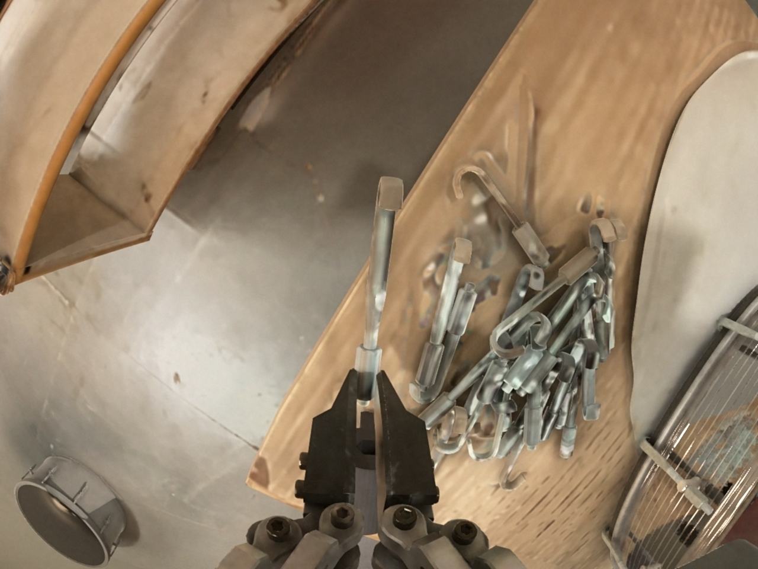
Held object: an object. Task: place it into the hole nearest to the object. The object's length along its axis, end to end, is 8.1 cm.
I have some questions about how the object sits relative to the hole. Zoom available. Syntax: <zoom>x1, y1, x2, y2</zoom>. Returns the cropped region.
<zoom>220, 340, 430, 550</zoom>
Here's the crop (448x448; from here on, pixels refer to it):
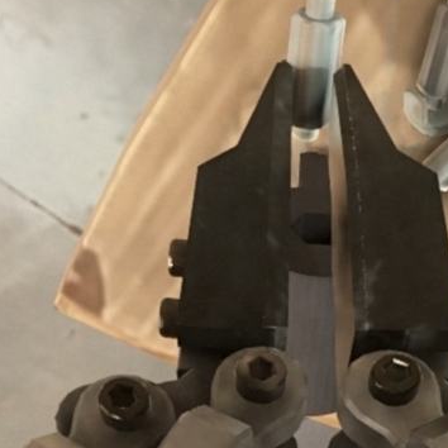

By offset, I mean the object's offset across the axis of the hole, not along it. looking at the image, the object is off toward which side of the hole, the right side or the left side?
the left side

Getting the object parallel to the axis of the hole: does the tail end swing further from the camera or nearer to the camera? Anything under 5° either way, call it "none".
none

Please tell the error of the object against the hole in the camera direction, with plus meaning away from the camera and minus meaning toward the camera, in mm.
-8.2 mm

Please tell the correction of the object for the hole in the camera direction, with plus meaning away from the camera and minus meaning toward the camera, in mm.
+8.2 mm
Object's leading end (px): [304, 137]
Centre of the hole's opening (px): [319, 228]
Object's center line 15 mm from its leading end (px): [313, 61]
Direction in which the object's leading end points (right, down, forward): [-0.12, 0.97, 0.23]
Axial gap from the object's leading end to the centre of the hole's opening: 25.4 mm
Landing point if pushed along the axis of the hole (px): [293, 250]
